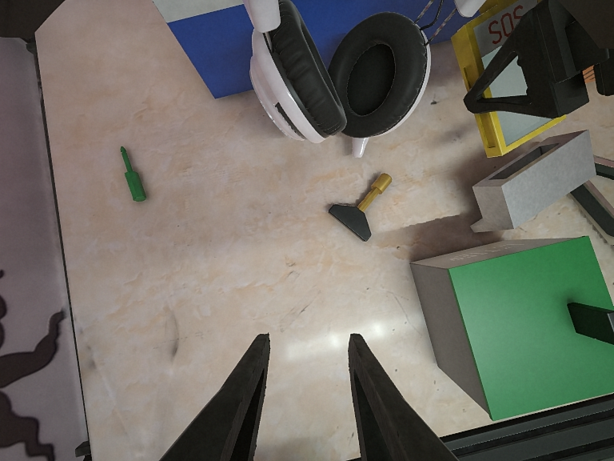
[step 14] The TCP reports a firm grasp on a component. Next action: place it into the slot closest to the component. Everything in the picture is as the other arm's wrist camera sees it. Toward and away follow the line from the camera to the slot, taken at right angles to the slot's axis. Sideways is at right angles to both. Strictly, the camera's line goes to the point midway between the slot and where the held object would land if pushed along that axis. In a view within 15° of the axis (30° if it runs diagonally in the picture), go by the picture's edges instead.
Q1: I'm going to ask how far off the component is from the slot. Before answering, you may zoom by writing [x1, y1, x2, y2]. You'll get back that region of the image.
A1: [344, 0, 614, 270]
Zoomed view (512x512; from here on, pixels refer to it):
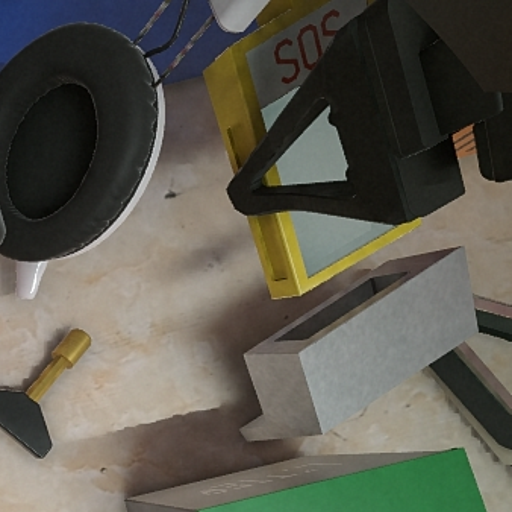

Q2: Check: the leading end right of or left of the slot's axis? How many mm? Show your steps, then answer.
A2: Leading end at (343, 263), slot at (340, 307)
Gap along the axis ≈ 23.3 mm
Pushed straight in, it lands at (353, 303)
Its miss has a component of 13.6 px right
Scale that way ≈ 2.77 px/mm
Offset = 13.6 / 2.77 = 4.9 mm
Final answer: 4.9 mm right

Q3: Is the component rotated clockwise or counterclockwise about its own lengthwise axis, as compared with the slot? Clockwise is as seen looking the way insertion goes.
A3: Clockwise
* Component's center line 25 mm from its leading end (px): (332, 218)
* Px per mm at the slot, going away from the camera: 0.6
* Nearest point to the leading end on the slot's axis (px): (330, 268)
